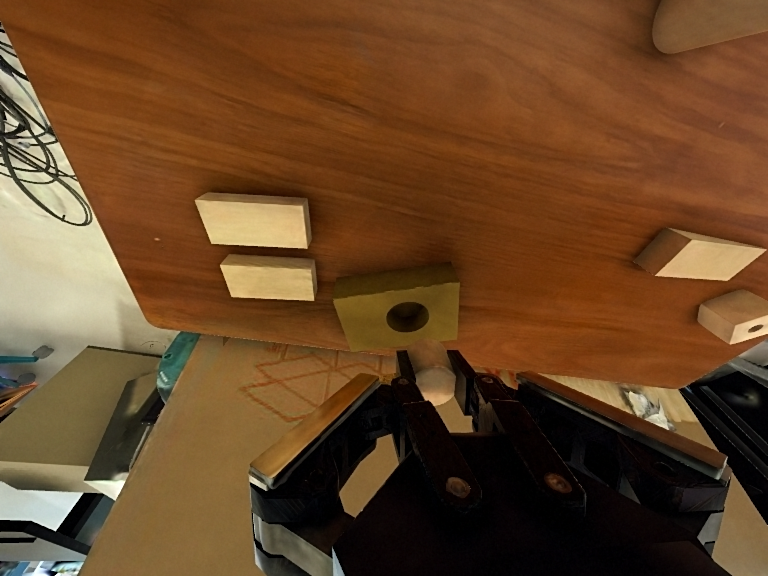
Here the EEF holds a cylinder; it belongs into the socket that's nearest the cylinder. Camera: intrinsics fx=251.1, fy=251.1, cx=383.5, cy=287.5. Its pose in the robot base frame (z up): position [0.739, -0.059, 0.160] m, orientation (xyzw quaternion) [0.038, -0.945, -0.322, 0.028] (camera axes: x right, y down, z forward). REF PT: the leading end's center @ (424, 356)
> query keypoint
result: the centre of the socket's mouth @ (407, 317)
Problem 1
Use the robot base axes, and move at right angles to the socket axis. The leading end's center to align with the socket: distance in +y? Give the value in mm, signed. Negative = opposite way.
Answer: -8.6
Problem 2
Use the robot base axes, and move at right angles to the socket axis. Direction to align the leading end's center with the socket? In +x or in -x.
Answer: +x
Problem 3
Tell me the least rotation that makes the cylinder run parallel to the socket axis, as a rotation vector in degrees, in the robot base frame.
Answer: [-17, -2, 0]
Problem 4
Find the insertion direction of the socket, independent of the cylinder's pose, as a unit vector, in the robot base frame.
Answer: [0.00, 0.00, -1.00]
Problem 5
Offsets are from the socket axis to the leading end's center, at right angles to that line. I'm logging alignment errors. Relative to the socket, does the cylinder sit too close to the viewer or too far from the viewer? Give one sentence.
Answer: It sits too far from the viewer.
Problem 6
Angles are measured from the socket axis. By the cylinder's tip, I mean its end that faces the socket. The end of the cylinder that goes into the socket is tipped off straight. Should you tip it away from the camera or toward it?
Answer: toward
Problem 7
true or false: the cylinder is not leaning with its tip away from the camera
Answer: false
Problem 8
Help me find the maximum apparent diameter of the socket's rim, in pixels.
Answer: 43 px
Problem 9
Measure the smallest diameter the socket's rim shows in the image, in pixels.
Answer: 30 px
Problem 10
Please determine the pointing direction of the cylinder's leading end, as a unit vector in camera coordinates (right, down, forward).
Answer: [-0.03, -0.36, 0.93]
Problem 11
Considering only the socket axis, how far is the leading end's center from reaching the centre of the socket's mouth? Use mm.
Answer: 27.5 mm
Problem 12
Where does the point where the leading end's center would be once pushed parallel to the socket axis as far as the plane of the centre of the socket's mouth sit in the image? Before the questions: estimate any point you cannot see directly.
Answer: (419, 326)
